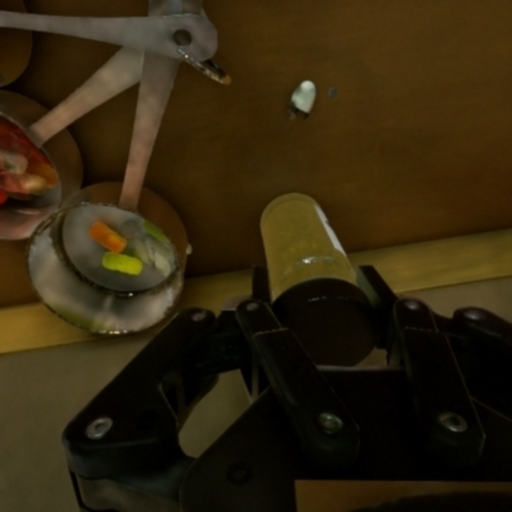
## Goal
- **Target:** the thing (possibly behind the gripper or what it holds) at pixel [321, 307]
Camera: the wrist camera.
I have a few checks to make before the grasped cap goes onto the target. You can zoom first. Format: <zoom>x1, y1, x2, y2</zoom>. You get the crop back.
<zoom>210, 230, 410, 430</zoom>
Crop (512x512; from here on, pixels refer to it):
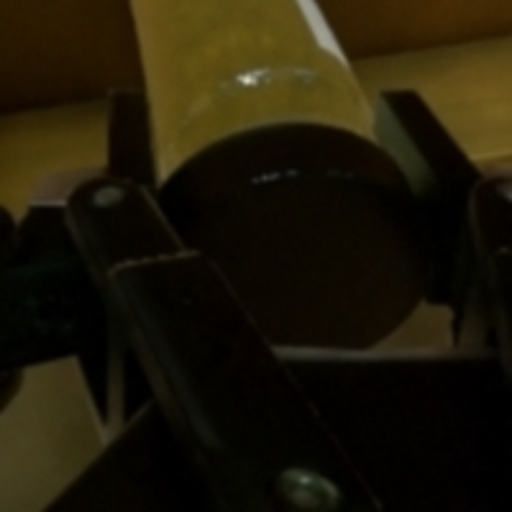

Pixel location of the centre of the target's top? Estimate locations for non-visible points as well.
[284, 199]

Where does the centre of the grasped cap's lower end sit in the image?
[277, 228]

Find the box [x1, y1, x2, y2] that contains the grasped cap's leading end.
[144, 121, 412, 319]

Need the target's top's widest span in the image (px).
216 px

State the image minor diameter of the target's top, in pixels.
157 px

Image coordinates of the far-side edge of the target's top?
[307, 270]

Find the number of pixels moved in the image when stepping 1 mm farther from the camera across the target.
4.1

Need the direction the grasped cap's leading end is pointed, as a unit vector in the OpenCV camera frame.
[-0.04, -0.55, 0.83]

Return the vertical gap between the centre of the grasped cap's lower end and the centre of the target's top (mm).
13.5 mm

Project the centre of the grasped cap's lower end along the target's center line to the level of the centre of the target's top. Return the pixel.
[260, 175]

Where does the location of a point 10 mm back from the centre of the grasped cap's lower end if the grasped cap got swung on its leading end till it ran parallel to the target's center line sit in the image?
[292, 273]

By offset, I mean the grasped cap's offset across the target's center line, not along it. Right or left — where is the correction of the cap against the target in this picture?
Right

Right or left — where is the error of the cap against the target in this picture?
Left

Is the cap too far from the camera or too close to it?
Too close to the camera, by 7.2 mm.

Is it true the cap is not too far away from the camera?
Yes

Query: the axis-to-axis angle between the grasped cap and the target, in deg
2°
